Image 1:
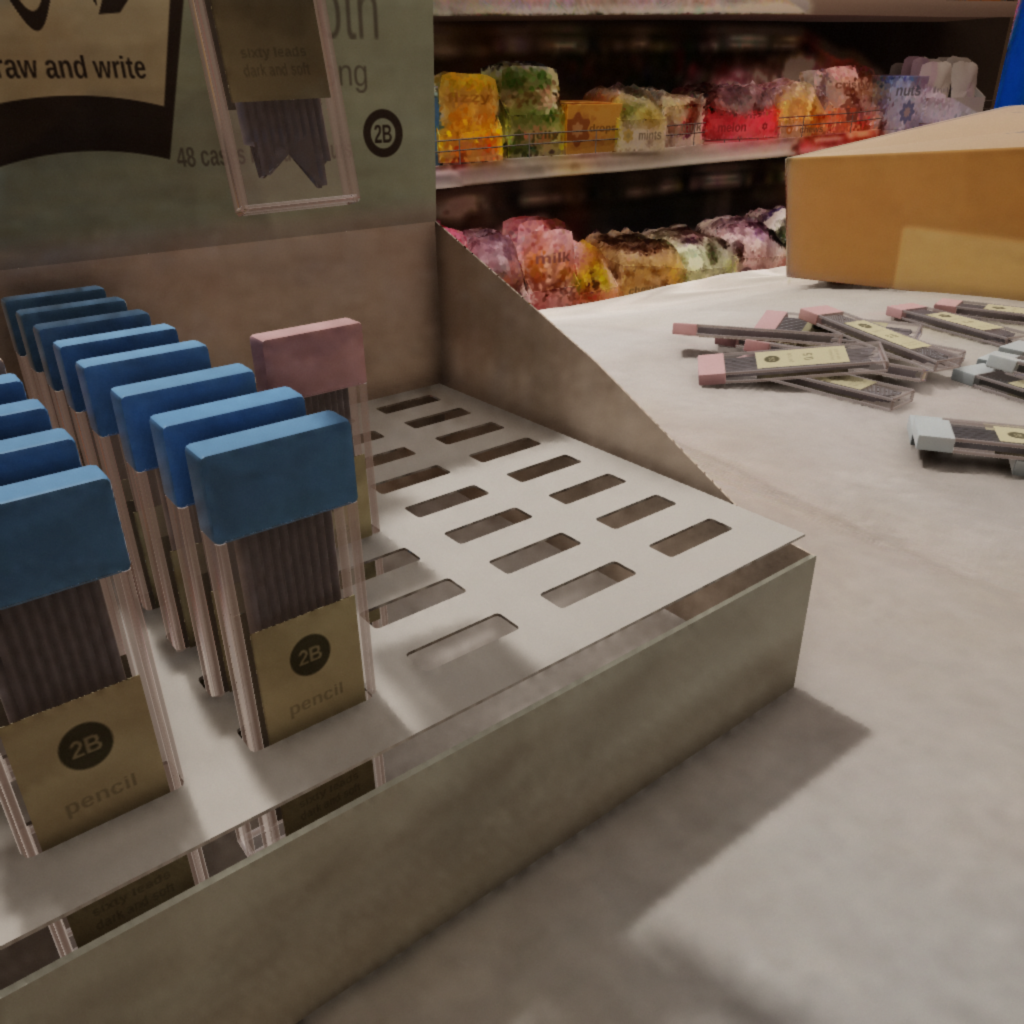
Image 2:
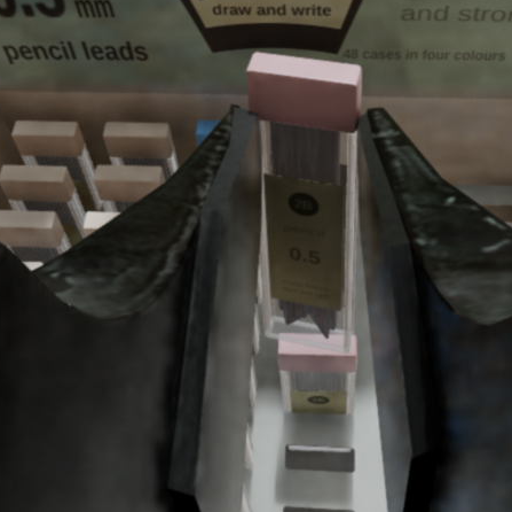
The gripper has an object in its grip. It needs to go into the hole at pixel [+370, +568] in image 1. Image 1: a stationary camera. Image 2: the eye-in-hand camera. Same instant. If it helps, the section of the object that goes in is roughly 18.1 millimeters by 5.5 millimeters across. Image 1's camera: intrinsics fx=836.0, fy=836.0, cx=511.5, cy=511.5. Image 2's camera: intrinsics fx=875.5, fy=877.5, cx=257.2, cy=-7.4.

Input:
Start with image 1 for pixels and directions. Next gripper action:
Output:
Swing the object's rear end 5° to the right and 11° nearer to the camera, pivoting on its bottom. Turn it 10° anticlockwise, as seen from its rear end. Move the object 5.1 mm to the right and 6.0 mm nearer to the camera. Then slide it straight in.

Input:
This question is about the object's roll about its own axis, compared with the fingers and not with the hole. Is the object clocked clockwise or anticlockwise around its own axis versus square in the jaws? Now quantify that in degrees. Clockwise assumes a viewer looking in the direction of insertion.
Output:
Clockwise, 12°
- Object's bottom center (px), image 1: (299, 209)
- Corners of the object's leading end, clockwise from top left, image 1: (235, 217), (241, 213), (362, 200), (351, 204)
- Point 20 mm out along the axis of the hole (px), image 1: (360, 464)
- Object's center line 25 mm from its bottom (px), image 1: (261, 21)
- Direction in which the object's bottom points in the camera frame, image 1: [0.14, 0.95, 0.30]
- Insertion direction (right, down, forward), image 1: [0.01, 0.89, 0.45]
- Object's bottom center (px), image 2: (309, 335)
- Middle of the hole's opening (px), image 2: (319, 458)
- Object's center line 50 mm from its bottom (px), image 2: (305, 168)
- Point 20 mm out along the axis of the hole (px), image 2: (319, 433)
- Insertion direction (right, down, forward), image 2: [0.06, 0.68, 0.73]
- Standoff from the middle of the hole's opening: 59.4 mm
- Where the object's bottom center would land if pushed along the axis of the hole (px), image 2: (312, 426)
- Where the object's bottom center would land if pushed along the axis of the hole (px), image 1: (340, 555)

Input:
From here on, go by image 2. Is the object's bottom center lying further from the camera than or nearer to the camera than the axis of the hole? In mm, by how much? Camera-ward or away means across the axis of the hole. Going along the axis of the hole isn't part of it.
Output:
Further, 7.7 mm
